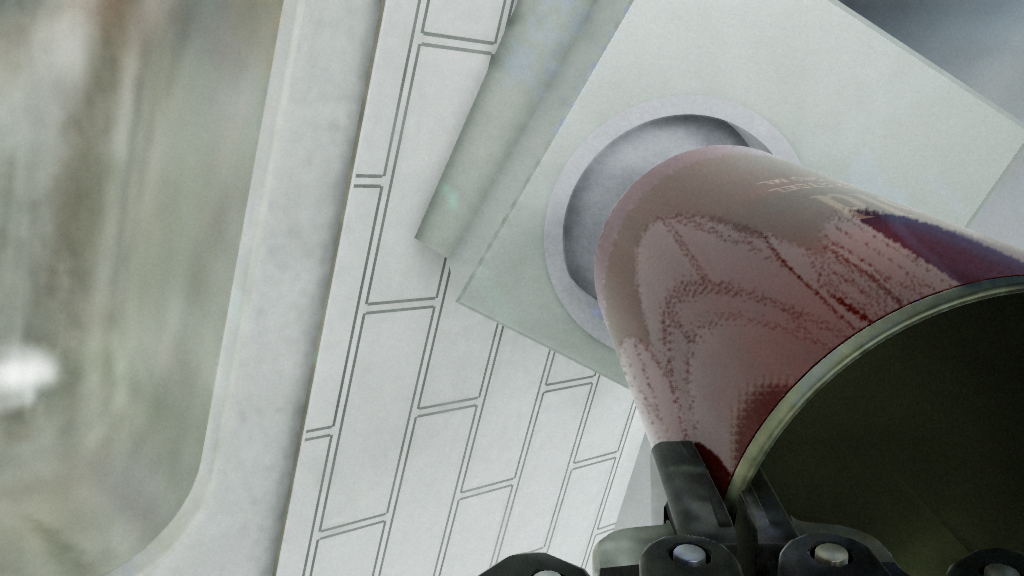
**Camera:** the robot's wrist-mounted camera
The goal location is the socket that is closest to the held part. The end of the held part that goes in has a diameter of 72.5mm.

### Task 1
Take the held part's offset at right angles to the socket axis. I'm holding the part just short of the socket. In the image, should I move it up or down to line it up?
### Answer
up

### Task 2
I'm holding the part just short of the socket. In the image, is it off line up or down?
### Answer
down

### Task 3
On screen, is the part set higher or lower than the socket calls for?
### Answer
lower

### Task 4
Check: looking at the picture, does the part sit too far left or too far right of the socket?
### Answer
Too far right

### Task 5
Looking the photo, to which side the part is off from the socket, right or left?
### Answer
Right

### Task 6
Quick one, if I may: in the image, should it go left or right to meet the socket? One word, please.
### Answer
left
